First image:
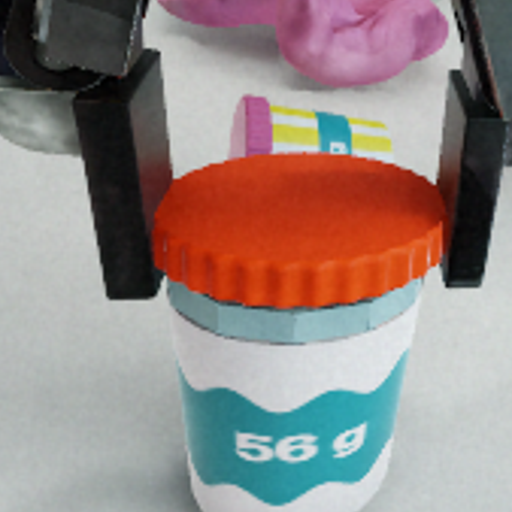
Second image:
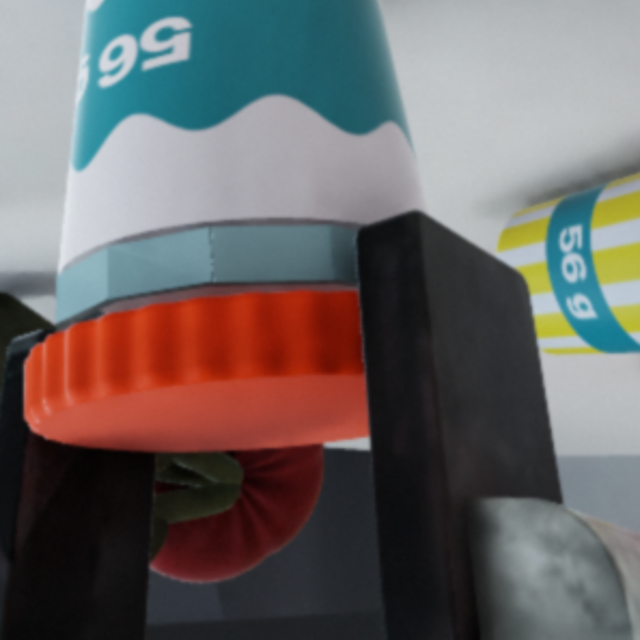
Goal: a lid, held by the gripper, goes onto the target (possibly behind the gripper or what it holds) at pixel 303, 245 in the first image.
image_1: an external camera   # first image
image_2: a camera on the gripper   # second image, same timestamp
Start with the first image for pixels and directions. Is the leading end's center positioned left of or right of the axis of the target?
right
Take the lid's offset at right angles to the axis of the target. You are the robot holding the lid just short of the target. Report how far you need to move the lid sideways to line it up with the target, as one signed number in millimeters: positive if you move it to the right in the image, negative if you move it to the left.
-0.9 mm
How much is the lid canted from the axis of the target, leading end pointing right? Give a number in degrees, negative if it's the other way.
+1.4
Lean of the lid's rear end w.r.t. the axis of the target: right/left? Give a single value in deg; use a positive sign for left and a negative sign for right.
+1.4
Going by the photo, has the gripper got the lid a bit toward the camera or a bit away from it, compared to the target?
A bit away from the camera, 0.6 mm.
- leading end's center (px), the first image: [309, 236]
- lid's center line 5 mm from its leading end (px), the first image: [309, 211]
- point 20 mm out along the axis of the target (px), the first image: [308, 145]
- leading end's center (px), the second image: [249, 350]
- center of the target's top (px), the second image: [250, 334]
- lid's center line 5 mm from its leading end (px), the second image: [253, 394]
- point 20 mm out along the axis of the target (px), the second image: [262, 520]
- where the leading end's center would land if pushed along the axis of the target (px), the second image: [248, 336]
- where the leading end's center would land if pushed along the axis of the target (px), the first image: [308, 244]
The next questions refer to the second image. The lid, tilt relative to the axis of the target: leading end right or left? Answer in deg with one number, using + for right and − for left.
-1.5
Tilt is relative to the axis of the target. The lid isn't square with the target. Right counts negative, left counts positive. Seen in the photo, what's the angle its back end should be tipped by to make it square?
1.5°
